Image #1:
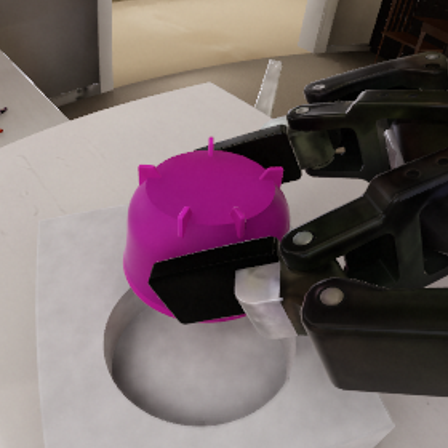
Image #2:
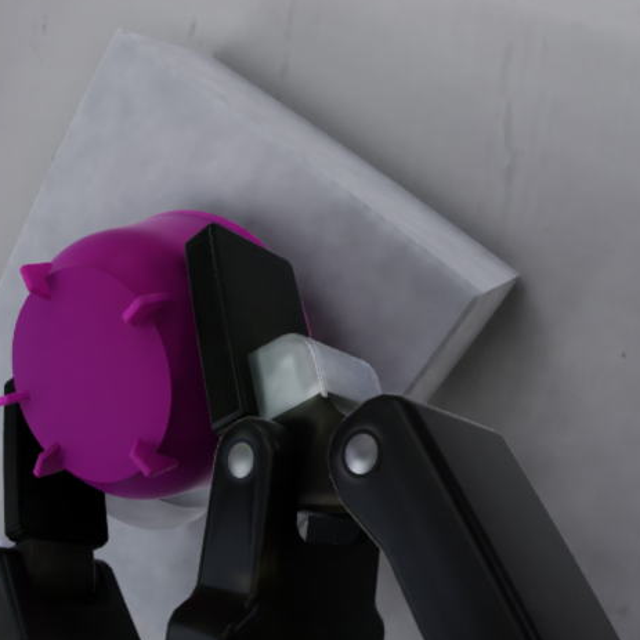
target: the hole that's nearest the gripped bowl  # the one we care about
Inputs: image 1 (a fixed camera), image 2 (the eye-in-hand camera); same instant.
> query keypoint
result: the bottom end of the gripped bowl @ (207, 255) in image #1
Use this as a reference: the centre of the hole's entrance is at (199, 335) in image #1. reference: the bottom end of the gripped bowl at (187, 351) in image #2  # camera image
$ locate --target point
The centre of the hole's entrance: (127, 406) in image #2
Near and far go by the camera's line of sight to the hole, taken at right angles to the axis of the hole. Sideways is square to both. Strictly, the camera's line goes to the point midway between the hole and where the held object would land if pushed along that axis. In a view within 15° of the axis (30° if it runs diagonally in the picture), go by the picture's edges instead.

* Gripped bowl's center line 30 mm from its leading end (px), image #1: (210, 187)
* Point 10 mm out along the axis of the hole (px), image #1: (200, 316)
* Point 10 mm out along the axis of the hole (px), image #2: (100, 415)
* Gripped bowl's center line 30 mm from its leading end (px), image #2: (89, 374)
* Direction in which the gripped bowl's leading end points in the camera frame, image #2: [0.57, -0.01, 0.82]
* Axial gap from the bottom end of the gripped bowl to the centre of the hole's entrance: 0.007 m
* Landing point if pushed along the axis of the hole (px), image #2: (207, 346)
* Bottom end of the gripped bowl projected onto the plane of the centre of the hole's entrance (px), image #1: (206, 269)

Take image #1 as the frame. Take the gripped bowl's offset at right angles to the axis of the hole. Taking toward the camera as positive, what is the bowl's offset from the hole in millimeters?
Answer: -29 mm

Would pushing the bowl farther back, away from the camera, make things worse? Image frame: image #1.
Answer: Yes
